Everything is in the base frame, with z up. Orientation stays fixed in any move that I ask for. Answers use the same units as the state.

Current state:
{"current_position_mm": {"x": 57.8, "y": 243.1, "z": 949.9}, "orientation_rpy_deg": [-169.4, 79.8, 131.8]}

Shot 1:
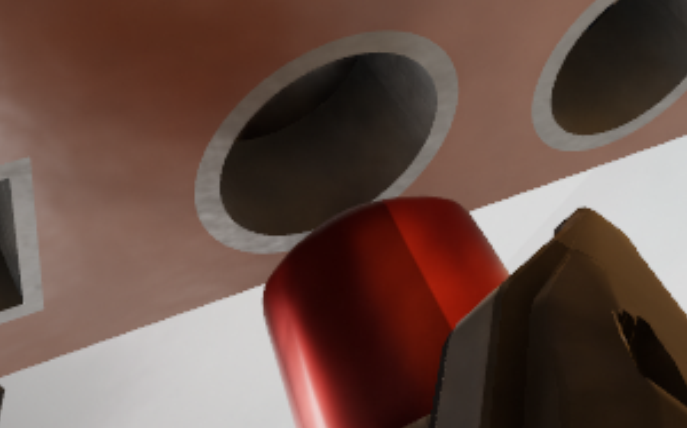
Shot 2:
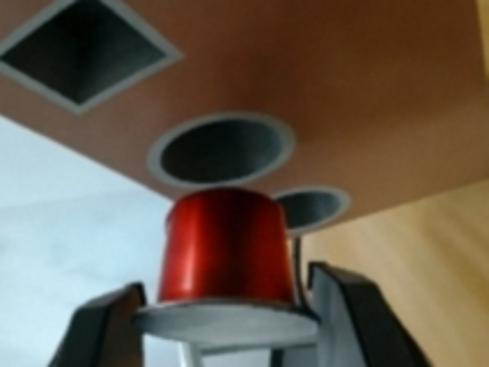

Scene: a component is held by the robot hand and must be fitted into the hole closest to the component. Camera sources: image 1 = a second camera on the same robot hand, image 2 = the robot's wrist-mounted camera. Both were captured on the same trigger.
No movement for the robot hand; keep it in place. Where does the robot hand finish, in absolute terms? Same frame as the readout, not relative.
{"x": 57.8, "y": 243.1, "z": 949.9}

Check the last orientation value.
[-169.4, 79.8, 131.8]
